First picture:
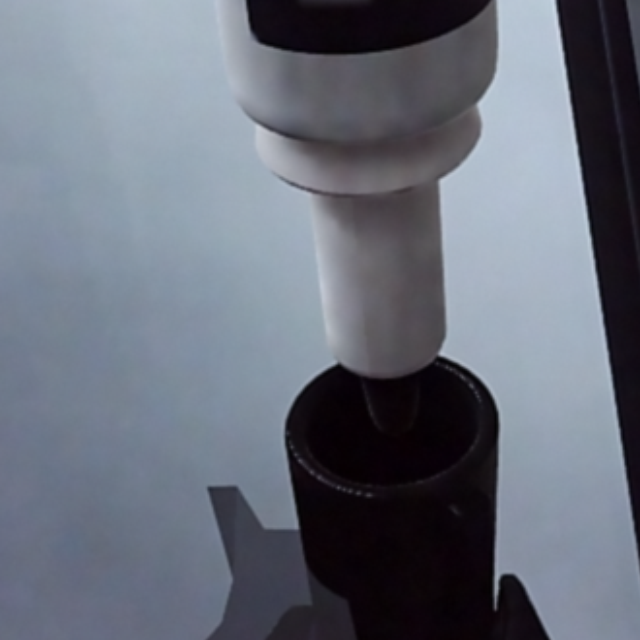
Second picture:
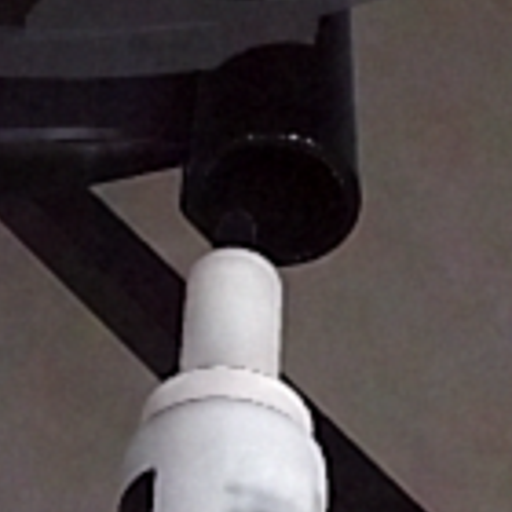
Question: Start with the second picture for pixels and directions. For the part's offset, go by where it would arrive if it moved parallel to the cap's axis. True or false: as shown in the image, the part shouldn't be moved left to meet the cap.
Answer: True
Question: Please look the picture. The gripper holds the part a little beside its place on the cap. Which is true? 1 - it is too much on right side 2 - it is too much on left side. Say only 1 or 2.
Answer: 2
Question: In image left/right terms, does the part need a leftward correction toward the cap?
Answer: No
